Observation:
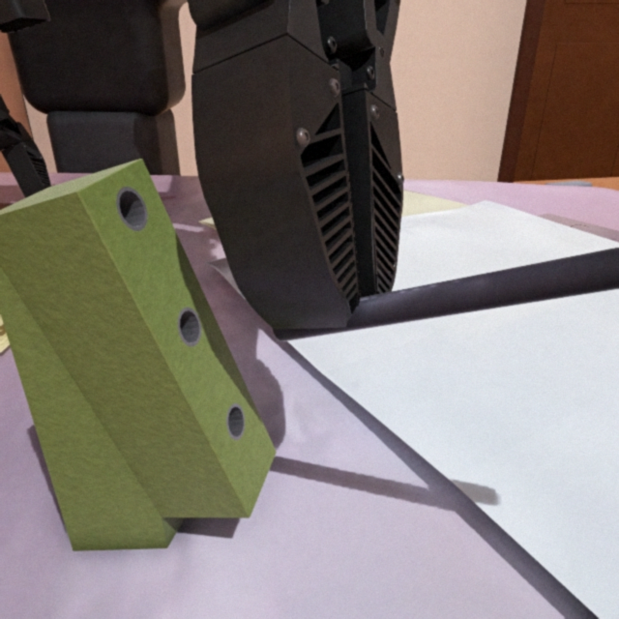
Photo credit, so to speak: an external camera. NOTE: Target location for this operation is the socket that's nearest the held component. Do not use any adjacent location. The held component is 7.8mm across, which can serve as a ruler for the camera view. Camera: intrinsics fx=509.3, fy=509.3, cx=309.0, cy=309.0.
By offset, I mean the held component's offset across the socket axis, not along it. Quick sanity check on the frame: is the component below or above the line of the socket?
Below

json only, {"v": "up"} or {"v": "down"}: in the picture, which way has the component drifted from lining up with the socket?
{"v": "down"}

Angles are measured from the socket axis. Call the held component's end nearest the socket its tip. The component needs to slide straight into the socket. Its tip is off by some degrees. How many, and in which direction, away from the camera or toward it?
11.3 degrees, away from the camera.

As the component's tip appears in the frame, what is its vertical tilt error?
Tip tilted down

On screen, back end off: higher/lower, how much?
Higher, 1.6°

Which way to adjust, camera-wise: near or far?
Near.

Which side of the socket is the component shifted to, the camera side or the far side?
The far side, 8 mm.

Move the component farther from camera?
No
